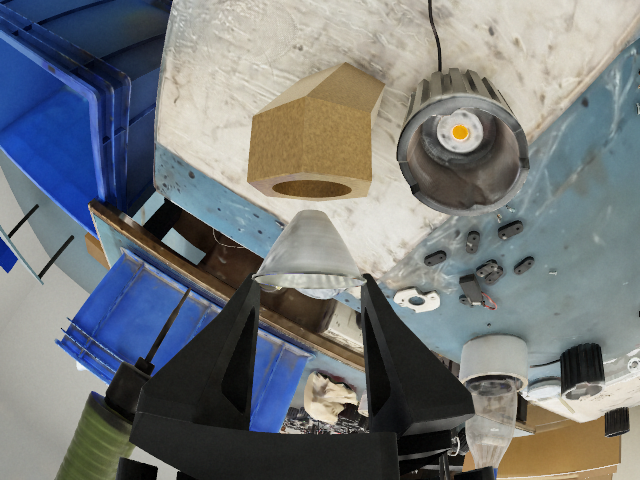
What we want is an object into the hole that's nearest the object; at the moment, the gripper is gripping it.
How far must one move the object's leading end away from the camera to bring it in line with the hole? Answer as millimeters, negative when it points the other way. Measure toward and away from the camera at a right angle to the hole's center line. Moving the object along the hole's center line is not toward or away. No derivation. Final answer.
1.6
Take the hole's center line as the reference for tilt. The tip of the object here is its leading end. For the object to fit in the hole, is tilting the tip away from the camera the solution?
No
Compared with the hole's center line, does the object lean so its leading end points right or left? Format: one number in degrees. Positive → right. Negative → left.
1
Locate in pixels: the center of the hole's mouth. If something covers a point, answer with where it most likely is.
(312, 189)
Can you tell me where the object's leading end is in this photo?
(311, 214)
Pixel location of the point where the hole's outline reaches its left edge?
(272, 189)
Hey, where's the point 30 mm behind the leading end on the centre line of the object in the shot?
(309, 280)
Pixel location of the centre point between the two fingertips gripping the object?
(309, 281)
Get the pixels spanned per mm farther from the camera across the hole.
0.5
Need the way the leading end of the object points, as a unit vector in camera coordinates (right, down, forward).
[0.03, -0.96, 0.27]
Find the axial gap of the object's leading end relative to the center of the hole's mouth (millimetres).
12.0 mm
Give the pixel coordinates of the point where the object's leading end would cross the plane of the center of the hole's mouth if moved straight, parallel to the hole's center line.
(312, 189)
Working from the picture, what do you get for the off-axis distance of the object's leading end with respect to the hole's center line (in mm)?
1.6 mm
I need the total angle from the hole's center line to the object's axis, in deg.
12°
